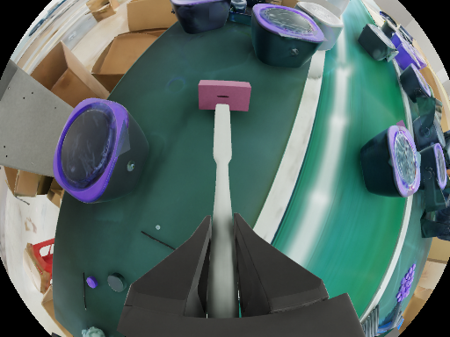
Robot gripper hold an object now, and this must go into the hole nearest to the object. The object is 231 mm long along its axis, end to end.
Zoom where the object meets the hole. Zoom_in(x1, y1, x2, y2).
zoom_in(180, 50, 280, 150)
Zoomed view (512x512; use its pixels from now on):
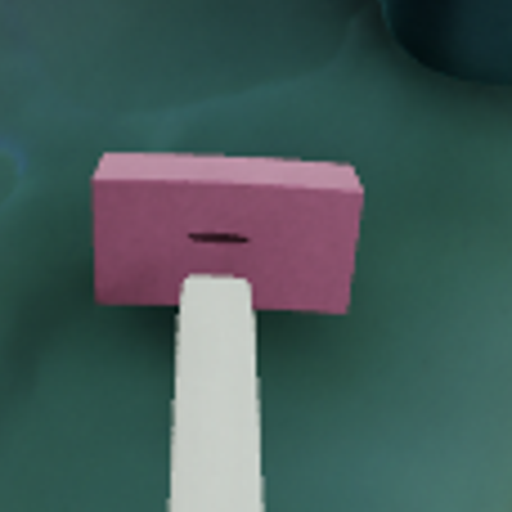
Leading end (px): (216, 278)
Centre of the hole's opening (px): (218, 238)
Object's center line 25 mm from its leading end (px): (216, 329)
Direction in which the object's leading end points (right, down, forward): [-0.01, -0.78, 0.62]
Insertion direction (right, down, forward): [-0.01, -0.72, 0.69]
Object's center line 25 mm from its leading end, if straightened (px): (215, 320)
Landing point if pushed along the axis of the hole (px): (217, 233)
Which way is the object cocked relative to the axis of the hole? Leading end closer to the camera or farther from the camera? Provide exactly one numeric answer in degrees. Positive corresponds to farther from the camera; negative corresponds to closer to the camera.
-5
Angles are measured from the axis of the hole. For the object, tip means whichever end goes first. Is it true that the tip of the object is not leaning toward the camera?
No
